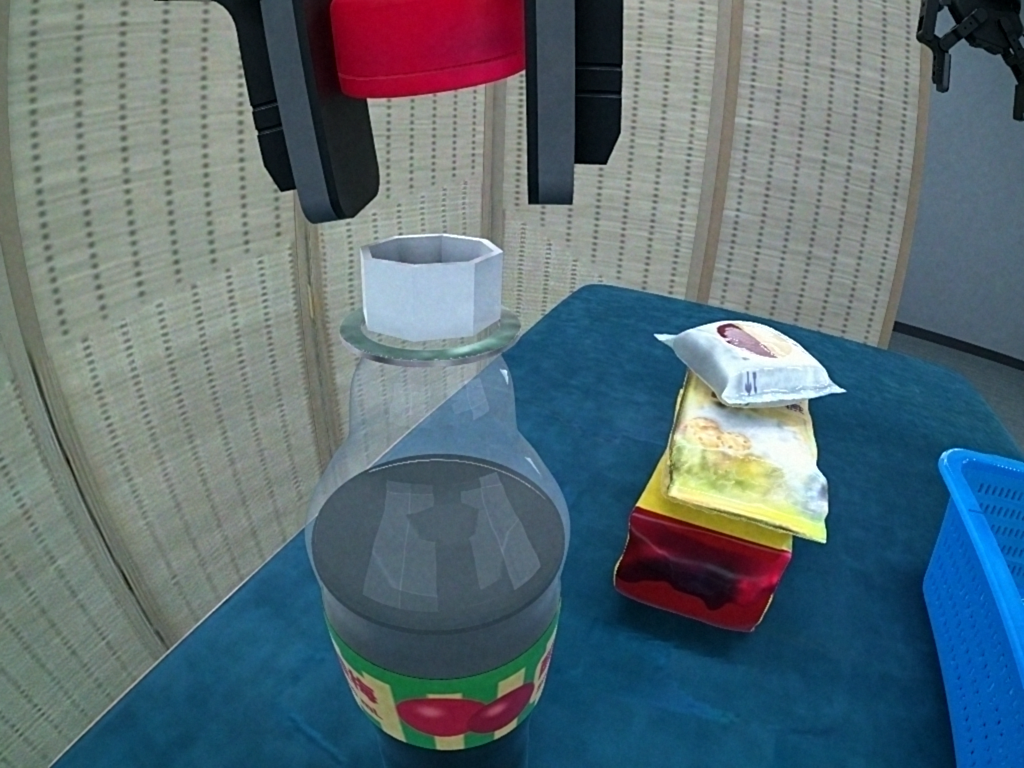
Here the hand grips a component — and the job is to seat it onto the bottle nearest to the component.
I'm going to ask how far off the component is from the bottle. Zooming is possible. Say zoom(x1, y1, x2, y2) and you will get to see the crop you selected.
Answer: zoom(270, 0, 700, 430)
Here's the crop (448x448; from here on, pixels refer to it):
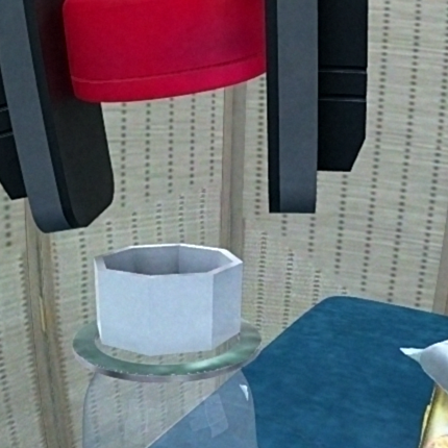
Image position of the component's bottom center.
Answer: [172, 73]
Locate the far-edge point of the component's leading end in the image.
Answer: [168, 57]
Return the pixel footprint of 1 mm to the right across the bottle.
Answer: 6.0
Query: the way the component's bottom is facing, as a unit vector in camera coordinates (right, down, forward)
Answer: [0.07, 0.68, 0.73]
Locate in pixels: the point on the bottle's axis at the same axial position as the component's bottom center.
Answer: [169, 73]
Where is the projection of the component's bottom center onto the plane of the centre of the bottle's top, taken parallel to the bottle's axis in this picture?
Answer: [169, 258]
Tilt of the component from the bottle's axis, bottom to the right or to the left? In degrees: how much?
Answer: Right, 9.2 degrees
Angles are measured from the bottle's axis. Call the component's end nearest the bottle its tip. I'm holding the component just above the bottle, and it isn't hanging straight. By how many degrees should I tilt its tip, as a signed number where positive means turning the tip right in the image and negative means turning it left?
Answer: -9.2°
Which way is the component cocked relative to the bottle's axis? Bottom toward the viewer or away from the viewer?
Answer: Away
